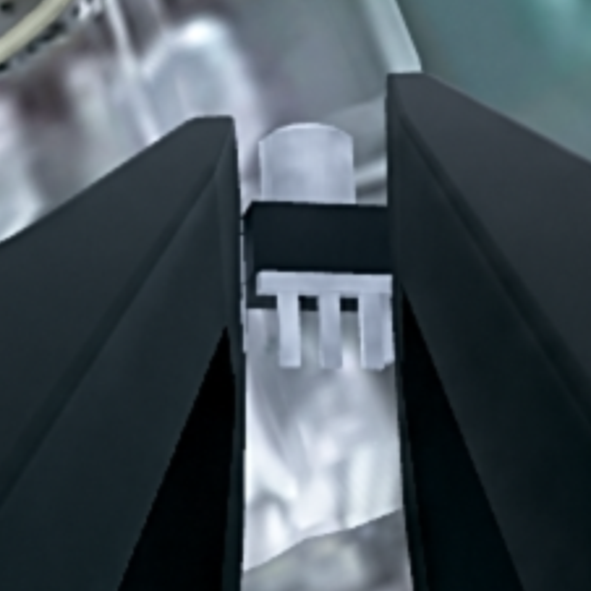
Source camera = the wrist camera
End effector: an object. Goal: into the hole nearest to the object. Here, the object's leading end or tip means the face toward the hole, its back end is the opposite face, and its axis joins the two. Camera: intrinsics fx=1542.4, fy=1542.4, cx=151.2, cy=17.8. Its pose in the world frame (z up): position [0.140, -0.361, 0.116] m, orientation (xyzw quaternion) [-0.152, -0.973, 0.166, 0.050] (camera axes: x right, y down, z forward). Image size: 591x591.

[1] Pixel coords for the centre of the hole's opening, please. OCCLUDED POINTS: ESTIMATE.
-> (371, 313)
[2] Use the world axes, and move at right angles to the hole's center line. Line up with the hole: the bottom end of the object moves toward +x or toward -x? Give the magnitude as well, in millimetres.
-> 4 mm -x
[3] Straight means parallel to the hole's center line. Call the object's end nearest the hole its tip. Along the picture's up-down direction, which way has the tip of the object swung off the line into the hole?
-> Downward
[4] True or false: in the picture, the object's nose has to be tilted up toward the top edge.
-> True
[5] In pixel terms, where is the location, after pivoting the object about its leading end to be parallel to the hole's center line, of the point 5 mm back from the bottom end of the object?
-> (305, 263)
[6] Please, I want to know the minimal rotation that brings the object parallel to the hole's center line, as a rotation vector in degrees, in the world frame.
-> [-3, 6, 0]
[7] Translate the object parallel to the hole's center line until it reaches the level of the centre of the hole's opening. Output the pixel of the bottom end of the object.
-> (292, 281)
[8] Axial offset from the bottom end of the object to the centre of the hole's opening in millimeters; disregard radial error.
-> Unclear from nearly end-on: roughly 0 to 6 mm. A look from the side would settle it.
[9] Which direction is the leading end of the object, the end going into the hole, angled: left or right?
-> left
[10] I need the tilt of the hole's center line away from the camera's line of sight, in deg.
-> 14
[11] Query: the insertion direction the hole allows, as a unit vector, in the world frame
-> [0.00, 0.00, -1.00]
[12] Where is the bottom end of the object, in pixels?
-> (295, 277)
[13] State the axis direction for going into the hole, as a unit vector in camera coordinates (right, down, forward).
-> [-0.05, 0.34, 0.94]
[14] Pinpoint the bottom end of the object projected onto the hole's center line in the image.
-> (375, 309)
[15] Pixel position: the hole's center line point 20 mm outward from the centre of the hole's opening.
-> (434, 257)
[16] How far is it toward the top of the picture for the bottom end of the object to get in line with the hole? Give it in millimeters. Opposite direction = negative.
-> -2
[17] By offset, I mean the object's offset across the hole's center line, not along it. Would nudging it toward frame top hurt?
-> Yes
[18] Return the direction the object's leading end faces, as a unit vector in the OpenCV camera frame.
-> [-0.13, 0.41, 0.90]
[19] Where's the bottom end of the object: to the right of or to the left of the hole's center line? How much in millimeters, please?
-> 5 mm left
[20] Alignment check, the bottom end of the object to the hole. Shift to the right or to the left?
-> Right
